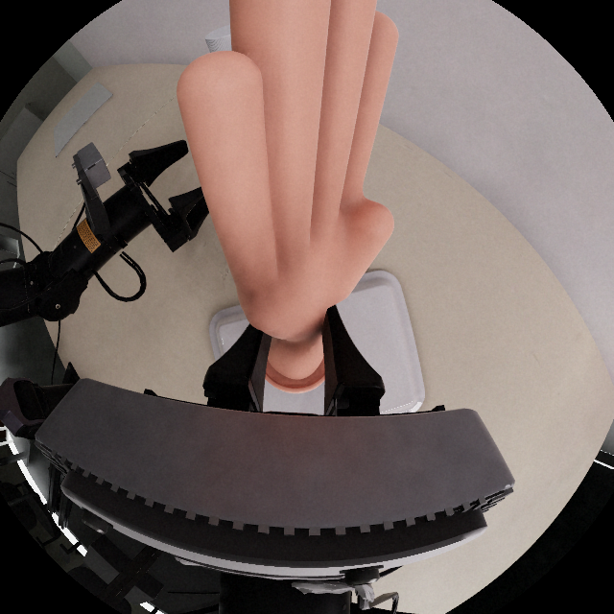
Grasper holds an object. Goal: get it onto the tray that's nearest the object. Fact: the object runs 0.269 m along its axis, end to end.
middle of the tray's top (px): (315, 367)
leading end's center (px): (295, 356)
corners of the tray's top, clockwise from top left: (216, 324), (388, 281), (416, 403), (246, 441)
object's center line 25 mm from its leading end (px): (295, 350)
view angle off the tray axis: 8 degrees
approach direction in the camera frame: [0.07, 0.10, 0.99]
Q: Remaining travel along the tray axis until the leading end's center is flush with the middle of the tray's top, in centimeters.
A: Unclear when looking along the axis: about 1.3 to 4.3 cm. A side view would help.
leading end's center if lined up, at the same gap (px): (314, 372)
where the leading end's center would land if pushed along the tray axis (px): (299, 353)
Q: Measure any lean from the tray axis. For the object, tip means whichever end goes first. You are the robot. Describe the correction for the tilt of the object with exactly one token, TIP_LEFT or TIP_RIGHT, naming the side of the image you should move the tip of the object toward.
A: TIP_RIGHT
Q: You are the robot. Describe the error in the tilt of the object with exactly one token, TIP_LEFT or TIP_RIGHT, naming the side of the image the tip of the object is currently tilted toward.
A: TIP_LEFT
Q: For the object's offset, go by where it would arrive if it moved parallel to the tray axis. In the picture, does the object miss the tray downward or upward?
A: It misses upward in the picture.
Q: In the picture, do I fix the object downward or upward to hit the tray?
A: Fix it downward in the picture.
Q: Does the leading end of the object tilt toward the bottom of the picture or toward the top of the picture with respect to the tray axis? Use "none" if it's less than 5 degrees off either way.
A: down
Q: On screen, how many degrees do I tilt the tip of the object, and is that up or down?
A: 18°, up
